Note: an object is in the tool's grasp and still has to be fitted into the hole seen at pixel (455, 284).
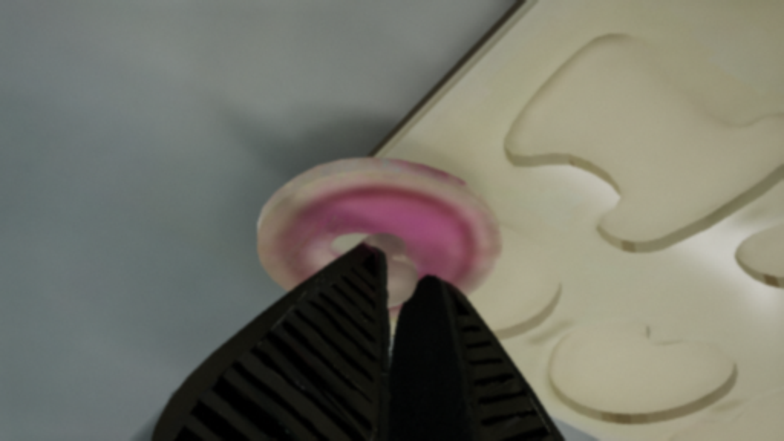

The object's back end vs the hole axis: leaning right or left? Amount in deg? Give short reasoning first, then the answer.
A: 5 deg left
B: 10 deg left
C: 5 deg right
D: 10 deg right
Leading end at (380,242)
10 mm back along its center line: (384,286)
If it were straight, that would be at (374,285)
The difference has a component of 10.1 px right
At about 5.8 px/mm, that's 10.1 / 5.8 = 1.7 mm
Its back end leans asin(1.7 / 10) = 10° that way, so its leading end points left
=> D

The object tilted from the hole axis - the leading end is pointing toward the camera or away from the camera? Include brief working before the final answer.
If it were straight, the object would be seen about 48° from end-on
It's seen about 50° from end-on
Its back end leans 50 - 48 = 2° away from the camera, so its leading end points toward the camera
=> toward

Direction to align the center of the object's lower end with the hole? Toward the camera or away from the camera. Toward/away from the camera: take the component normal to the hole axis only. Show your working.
Leading end at (380,242), hole at (455,284)
Gap along the axis ≈ 8.4 mm
Pushed straight in, it lands at (384,209)
Its miss has a component of 68.5 px toward the camera
Scale that way ≈ 3.32 px/mm
Offset = 68.5 / 3.32 = 20.6 mm
=> away

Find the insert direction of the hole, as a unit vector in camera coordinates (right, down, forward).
[0.08, -0.72, 0.69]

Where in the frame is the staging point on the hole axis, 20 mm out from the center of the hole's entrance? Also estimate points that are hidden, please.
(453,365)
